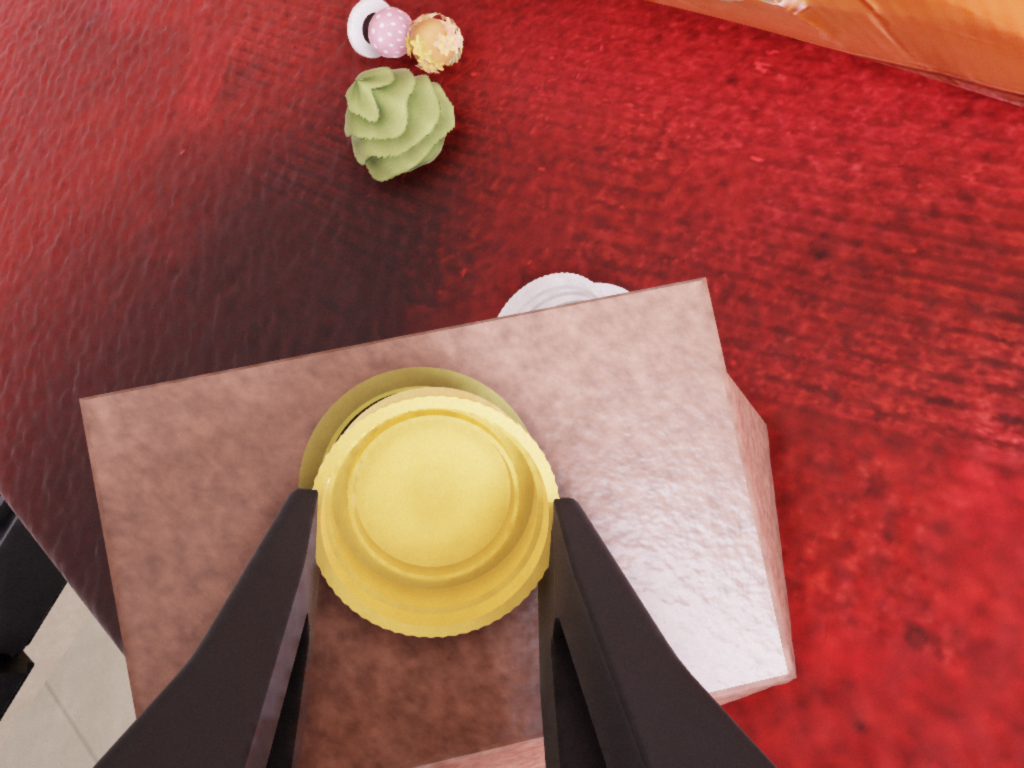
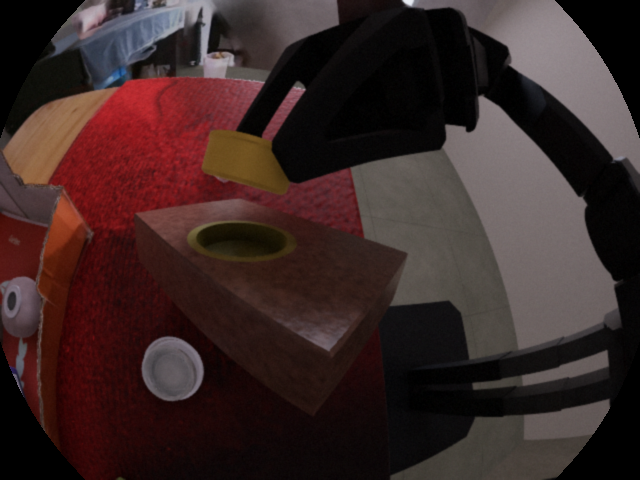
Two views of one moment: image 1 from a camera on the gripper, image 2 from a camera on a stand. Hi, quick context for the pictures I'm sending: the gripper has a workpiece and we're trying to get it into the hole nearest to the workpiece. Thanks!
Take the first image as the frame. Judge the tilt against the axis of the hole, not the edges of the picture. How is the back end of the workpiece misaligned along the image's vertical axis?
Tilted down

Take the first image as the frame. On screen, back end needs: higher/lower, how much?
Higher, 14.4°

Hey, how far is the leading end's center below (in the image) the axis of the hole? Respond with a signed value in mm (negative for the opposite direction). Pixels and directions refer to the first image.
0

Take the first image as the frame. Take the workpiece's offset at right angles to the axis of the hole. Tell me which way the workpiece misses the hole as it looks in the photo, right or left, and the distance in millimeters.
Right, 2 millimeters

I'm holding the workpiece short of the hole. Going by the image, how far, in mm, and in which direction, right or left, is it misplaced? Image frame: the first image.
2 mm, right
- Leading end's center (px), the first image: (433, 490)
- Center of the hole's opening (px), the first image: (421, 487)
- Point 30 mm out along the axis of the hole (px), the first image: (417, 495)
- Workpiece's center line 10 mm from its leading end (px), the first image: (435, 512)
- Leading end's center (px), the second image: (242, 183)
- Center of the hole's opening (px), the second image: (242, 236)
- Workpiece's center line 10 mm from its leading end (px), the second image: (252, 155)
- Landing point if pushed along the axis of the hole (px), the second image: (239, 234)
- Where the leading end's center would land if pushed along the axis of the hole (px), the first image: (433, 486)

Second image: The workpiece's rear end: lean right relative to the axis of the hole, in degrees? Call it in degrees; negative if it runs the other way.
11.7

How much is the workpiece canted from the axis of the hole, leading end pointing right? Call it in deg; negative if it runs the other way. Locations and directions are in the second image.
-11.7

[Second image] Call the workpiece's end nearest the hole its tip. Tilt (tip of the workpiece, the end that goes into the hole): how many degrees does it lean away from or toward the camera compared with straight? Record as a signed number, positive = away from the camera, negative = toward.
-8.8°

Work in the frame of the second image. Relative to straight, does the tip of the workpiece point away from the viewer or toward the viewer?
toward
